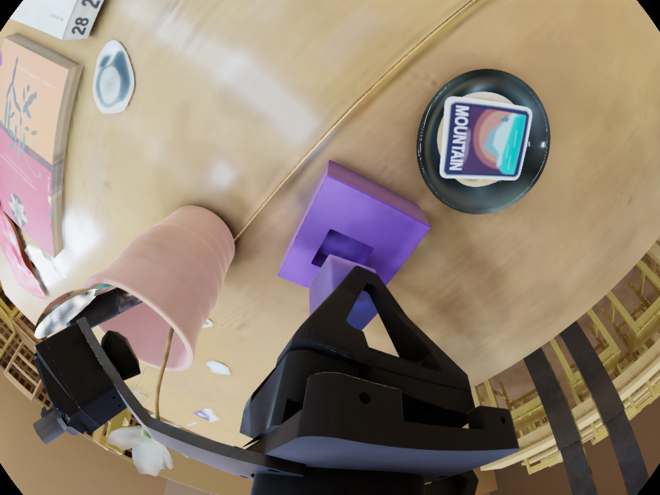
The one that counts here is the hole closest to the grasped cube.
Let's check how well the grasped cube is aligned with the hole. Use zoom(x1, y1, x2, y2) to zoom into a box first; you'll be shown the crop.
zoom(290, 170, 430, 310)
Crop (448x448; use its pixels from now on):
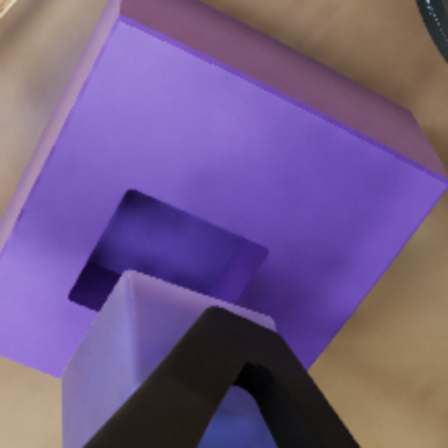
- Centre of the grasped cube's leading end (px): (165, 346)
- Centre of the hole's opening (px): (166, 275)
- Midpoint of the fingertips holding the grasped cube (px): (198, 382)
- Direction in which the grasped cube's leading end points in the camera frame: [-0.07, -0.61, 0.79]
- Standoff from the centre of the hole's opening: 22 mm
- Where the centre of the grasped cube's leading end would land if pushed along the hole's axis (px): (165, 275)

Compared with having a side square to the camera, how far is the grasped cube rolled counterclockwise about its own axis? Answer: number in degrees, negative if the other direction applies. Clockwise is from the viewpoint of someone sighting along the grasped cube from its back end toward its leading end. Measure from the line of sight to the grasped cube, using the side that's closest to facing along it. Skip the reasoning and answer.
-34

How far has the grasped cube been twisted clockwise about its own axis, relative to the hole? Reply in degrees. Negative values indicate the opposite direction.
0

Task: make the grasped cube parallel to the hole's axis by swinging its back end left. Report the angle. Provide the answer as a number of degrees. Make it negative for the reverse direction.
5

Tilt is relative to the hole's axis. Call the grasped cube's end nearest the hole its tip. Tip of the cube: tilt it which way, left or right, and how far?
5° to the right

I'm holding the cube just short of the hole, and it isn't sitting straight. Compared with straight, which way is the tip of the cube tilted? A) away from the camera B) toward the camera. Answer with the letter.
B

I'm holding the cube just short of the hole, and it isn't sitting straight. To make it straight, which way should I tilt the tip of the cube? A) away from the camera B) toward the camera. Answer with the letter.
A
